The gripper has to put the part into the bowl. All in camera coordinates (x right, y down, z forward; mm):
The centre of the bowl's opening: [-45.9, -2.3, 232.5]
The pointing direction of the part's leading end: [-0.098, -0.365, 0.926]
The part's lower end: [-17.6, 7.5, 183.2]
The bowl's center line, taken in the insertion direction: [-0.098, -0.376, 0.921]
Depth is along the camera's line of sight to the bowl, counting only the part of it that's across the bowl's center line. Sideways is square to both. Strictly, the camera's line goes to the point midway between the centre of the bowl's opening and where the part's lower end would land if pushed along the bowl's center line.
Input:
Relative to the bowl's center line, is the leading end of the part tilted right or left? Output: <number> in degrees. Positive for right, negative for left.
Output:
0

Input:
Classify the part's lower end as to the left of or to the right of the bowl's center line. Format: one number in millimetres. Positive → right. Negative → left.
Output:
22

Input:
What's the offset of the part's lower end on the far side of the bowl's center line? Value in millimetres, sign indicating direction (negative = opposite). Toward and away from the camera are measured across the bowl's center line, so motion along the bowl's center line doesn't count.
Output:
-13

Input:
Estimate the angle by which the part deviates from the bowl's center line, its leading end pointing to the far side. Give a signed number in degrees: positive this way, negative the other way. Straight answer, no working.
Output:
1
